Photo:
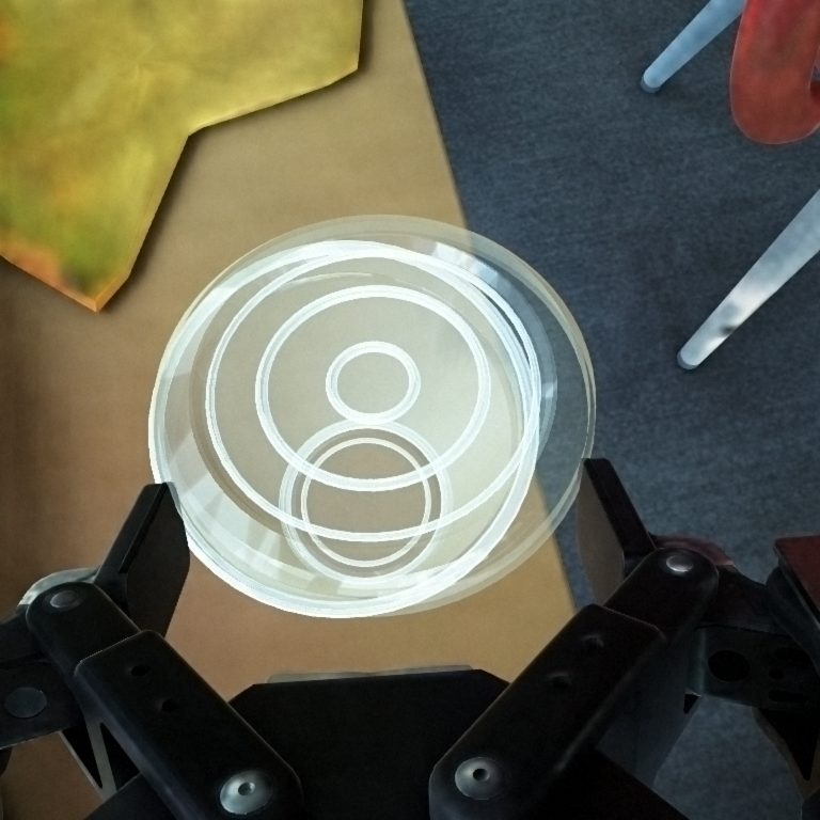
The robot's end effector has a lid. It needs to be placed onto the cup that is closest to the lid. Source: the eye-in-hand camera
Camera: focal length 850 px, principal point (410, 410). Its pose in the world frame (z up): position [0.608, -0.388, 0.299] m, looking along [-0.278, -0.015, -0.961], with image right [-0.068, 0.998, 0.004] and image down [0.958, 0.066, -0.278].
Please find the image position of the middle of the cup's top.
(343, 415)
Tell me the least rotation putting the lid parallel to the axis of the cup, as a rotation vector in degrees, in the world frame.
[-2, 12, 0]
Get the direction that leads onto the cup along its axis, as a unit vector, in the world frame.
[0.00, 0.00, -1.00]
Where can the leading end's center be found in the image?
(375, 400)
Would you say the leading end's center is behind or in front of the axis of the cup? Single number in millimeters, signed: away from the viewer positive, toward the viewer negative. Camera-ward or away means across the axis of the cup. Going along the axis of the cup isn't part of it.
-1.8
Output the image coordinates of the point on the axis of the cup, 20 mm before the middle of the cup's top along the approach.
(337, 389)
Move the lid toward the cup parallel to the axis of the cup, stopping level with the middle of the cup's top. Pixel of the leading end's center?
(377, 416)
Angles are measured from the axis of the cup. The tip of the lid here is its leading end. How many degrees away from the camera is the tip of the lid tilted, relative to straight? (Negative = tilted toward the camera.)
-12°
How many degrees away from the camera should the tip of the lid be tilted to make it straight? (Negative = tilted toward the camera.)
12°
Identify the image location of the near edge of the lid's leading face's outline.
(418, 612)
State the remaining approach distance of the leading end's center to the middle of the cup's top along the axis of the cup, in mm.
13.0 mm
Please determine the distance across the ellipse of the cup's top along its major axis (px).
394 px
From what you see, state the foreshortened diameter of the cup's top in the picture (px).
375 px
